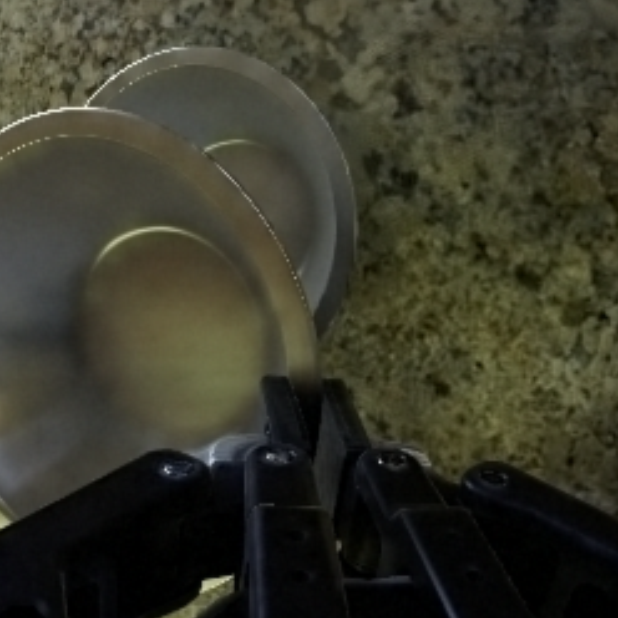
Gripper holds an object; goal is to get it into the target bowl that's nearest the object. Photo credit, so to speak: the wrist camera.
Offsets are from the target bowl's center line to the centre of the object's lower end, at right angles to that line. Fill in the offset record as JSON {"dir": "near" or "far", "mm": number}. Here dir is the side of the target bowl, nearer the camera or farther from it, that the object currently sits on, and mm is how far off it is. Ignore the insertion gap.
{"dir": "near", "mm": 15.5}
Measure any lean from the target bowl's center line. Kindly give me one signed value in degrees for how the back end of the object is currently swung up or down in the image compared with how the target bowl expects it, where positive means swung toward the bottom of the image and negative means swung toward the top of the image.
+2°
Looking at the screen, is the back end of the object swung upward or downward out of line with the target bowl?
downward
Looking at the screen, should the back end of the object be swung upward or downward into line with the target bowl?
upward
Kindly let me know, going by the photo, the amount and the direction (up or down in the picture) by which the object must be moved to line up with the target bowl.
Up, 37.6 mm
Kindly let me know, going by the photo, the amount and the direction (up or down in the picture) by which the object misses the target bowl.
Down, 37.6 mm
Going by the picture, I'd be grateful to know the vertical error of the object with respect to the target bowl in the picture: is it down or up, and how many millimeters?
Down, 37.6 mm
